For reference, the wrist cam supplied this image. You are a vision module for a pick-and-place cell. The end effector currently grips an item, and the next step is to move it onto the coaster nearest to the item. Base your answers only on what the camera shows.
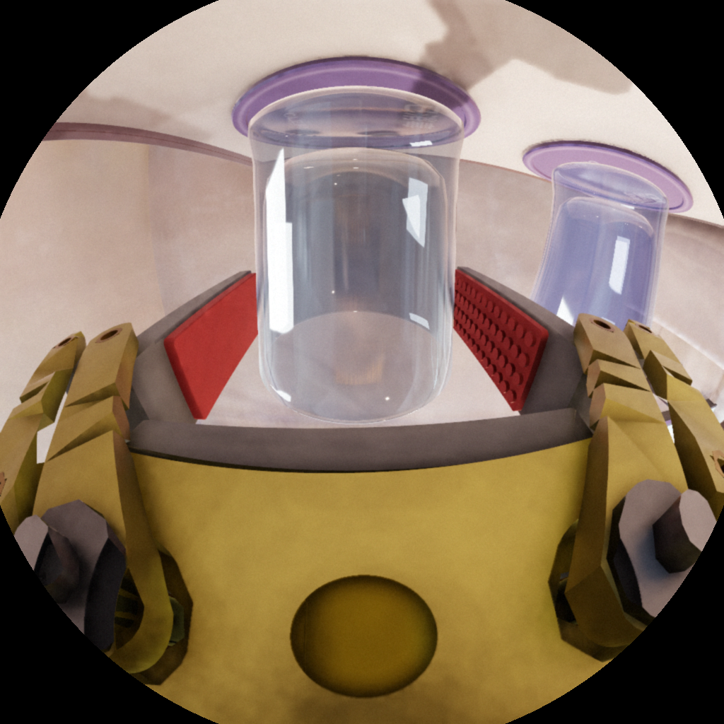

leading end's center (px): (356, 119)
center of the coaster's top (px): (355, 120)
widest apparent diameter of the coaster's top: 251 px
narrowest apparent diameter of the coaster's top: 88 px
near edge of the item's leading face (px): (357, 82)
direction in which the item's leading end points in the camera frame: [0.01, -0.81, -0.59]
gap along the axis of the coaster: 7.4 mm
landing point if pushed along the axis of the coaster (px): (356, 99)
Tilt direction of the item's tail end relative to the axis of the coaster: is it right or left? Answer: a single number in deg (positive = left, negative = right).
0
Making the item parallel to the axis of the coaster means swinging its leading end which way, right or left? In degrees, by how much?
0°
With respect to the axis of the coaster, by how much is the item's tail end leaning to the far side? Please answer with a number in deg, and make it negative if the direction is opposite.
6
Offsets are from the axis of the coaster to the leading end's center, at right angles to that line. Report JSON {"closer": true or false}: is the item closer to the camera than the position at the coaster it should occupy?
{"closer": true}
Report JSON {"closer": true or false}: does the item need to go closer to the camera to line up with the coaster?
{"closer": false}
